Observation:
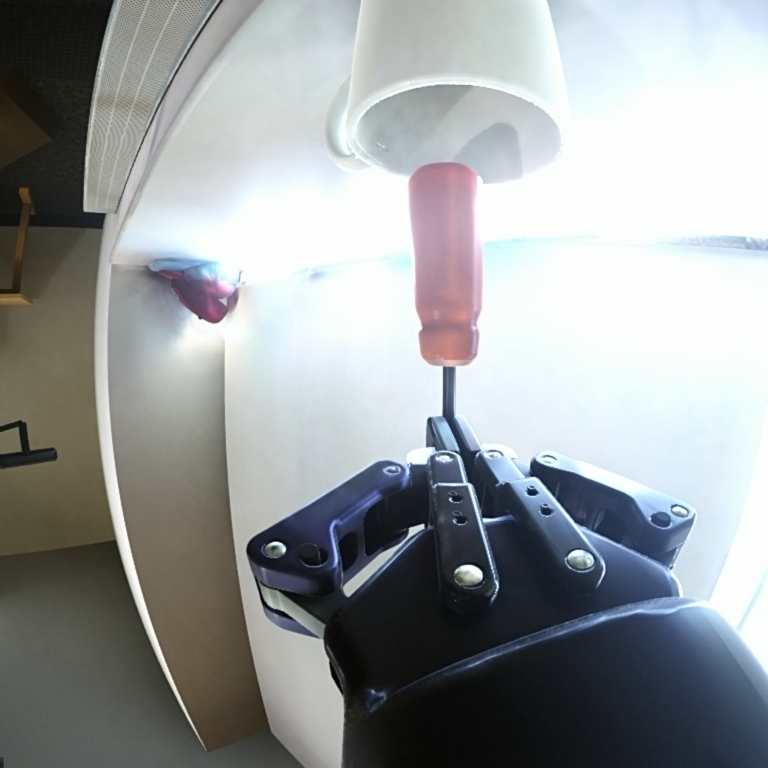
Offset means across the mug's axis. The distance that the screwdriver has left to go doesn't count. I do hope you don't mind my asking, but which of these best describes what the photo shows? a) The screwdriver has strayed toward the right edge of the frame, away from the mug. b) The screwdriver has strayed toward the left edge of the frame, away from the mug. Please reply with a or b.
b
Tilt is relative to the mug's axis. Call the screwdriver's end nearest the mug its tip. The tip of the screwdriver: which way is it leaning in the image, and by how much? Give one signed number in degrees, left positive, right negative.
4°
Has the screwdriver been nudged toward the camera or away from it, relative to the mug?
Away from it
